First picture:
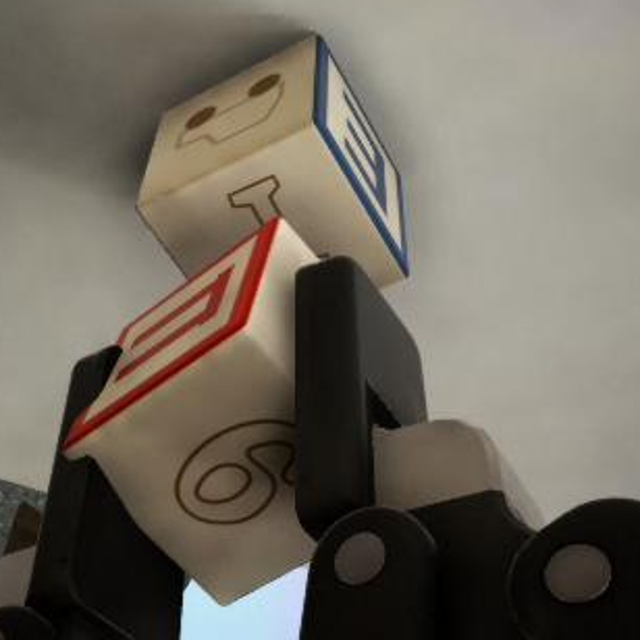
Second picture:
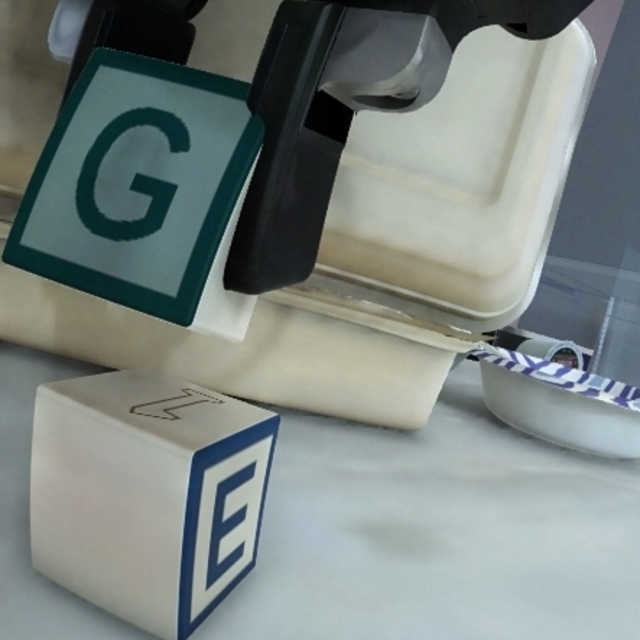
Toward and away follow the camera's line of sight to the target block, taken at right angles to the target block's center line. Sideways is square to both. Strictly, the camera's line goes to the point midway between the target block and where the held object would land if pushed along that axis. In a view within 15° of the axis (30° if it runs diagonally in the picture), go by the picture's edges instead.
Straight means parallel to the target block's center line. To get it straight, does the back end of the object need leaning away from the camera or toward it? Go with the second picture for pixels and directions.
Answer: Toward the camera

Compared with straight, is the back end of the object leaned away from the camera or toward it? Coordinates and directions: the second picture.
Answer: Away from the camera

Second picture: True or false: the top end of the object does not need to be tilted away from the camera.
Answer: True

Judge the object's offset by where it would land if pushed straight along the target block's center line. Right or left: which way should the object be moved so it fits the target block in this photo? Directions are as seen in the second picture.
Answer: right

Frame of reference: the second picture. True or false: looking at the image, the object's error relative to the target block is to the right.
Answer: False

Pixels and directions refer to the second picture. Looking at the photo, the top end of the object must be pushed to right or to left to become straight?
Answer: left

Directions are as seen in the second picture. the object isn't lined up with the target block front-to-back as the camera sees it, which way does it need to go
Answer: back, away from the camera
